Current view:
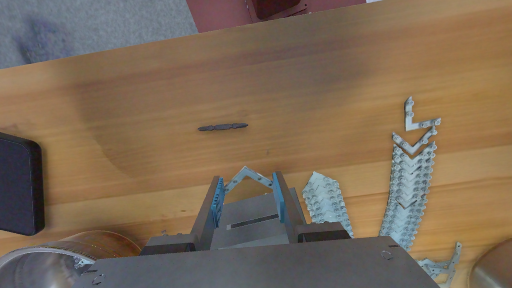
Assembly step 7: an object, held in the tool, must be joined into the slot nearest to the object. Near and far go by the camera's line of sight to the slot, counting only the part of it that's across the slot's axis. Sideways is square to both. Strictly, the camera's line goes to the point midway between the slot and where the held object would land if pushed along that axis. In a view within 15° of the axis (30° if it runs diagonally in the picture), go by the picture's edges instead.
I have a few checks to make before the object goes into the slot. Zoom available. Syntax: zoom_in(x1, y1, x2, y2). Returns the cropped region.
zoom_in(210, 150, 310, 250)
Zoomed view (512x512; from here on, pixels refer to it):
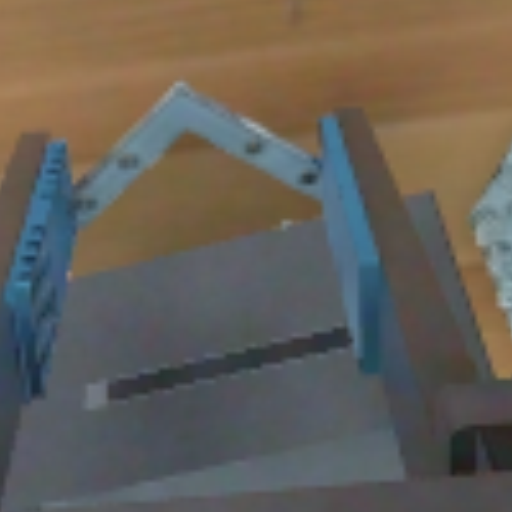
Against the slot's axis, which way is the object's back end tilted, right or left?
Right
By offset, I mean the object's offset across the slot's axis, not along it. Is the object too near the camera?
No
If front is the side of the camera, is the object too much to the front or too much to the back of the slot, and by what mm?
Too much to the back, 20.2 mm.
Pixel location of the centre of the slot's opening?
(235, 362)
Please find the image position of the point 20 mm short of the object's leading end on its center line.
(189, 142)
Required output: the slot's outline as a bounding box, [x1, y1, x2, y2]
[105, 320, 371, 403]
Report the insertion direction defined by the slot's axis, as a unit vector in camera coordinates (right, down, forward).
[0.26, 0.76, 0.59]
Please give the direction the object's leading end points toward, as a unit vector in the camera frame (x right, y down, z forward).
[0.10, 0.82, 0.56]
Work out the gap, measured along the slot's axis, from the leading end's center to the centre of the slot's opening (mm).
19.9
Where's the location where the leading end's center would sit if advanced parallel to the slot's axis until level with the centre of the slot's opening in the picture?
(228, 269)
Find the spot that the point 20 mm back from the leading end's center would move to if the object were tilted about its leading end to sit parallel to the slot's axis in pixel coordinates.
(172, 149)
